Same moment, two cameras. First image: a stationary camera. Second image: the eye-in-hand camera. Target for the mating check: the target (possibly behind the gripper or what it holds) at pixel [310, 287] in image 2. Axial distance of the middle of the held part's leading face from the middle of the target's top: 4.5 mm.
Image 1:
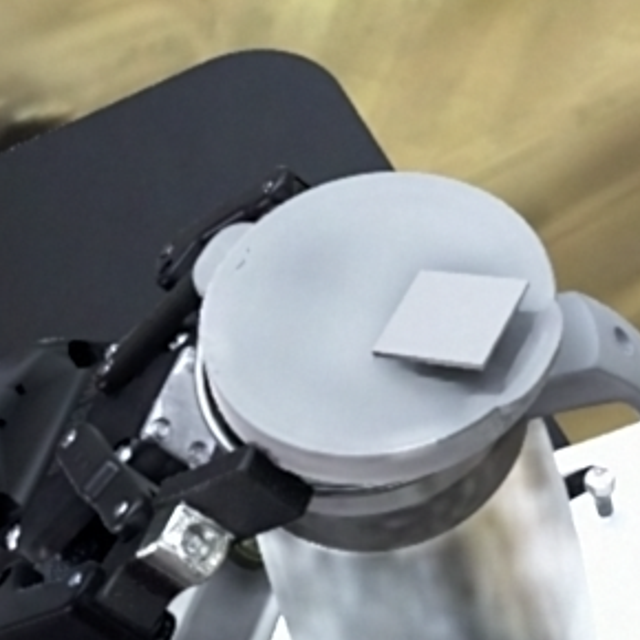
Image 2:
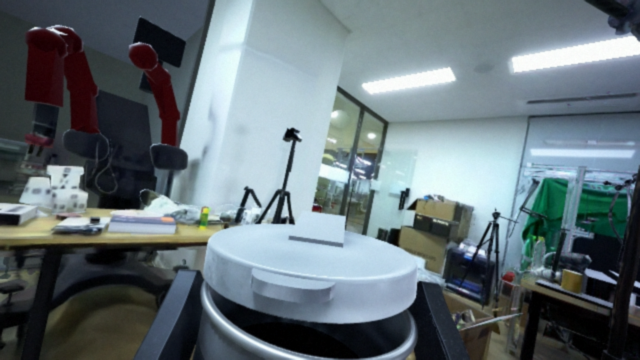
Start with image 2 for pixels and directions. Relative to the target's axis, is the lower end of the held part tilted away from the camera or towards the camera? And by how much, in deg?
towards, 0.2 degrees
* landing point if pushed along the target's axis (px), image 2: [308, 280]
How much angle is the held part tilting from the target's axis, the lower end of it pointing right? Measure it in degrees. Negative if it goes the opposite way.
+5.1
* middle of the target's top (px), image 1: [359, 342]
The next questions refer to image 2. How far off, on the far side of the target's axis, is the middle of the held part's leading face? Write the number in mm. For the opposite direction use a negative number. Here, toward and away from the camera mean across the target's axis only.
+7.1
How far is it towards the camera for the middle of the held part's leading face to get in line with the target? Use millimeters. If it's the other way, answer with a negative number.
+7.1
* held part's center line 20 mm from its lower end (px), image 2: [316, 225]
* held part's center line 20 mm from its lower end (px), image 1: [374, 285]
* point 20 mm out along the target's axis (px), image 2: [320, 239]
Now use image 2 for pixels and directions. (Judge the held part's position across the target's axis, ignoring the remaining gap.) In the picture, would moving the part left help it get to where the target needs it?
No
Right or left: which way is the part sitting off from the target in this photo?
left
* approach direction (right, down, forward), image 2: [-0.20, 0.98, -0.03]
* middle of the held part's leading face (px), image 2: [311, 270]
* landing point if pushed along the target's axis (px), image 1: [387, 344]
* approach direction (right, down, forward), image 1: [0.05, 0.64, 0.77]
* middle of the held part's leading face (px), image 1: [384, 335]
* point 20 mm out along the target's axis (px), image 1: [345, 299]
